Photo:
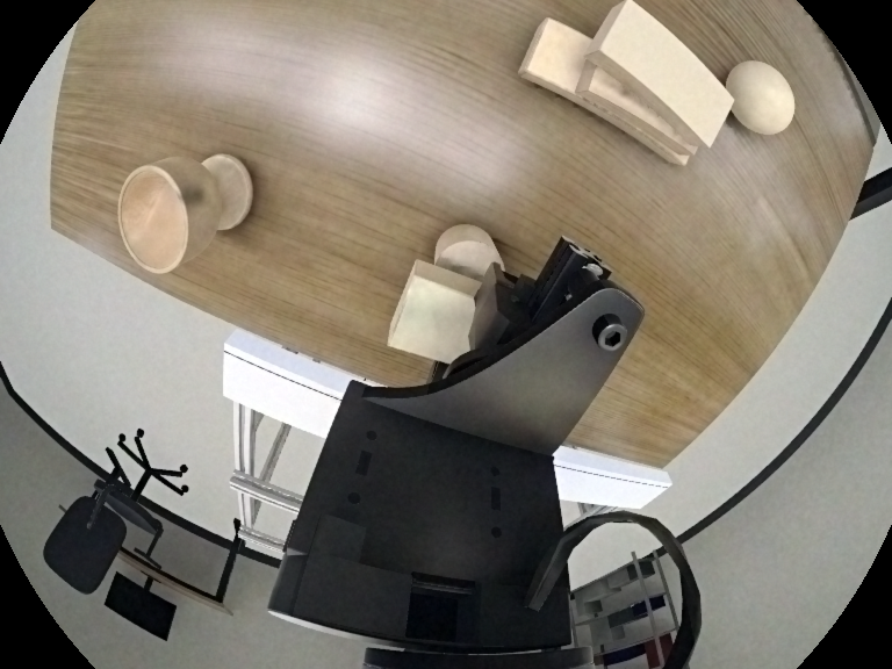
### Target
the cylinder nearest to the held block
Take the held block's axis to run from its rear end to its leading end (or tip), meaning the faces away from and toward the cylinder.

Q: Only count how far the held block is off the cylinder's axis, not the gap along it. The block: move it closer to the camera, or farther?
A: Closer
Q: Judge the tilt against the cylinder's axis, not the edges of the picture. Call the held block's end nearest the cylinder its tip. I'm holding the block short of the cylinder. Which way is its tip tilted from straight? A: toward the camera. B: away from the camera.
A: A
